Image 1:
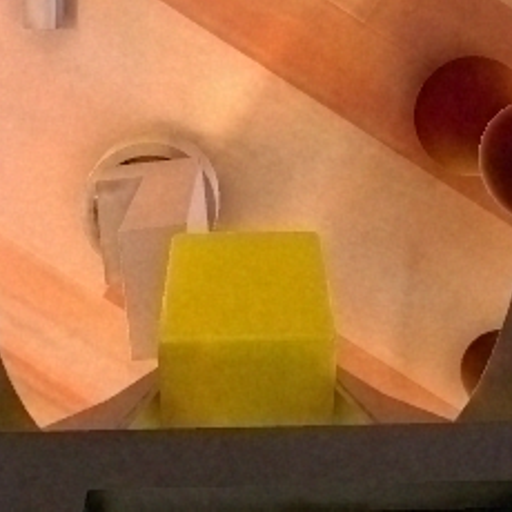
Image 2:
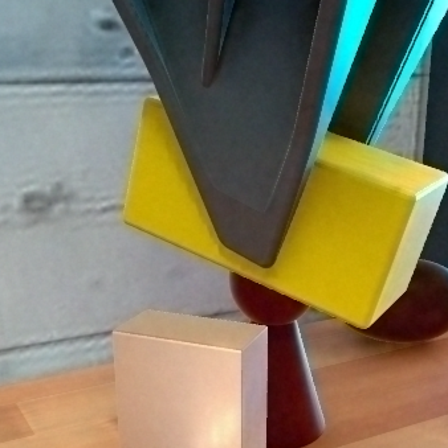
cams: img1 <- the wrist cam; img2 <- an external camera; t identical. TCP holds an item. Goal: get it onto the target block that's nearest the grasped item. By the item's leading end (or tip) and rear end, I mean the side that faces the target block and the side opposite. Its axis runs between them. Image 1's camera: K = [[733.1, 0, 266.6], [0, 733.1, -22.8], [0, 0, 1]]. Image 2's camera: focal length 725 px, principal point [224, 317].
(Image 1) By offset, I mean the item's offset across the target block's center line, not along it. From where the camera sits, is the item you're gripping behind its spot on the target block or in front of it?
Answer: Behind
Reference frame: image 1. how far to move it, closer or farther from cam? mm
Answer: closer, 5.4 mm
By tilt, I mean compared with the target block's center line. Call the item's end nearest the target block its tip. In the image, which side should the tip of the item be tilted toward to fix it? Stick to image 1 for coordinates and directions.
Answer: Right
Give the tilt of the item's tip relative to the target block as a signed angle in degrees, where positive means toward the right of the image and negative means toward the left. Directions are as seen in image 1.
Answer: -2°
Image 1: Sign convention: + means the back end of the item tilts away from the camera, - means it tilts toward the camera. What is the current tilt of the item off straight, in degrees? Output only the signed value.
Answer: +16
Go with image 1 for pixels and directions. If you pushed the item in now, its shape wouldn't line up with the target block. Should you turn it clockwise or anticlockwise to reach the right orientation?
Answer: Turn it anticlockwise.
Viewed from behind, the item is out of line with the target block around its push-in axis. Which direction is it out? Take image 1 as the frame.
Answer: Clockwise
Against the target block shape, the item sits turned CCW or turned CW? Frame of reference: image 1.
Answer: CW
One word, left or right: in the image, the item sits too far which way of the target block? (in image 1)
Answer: right
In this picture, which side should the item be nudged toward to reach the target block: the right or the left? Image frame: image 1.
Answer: It should be nudged toward the left.
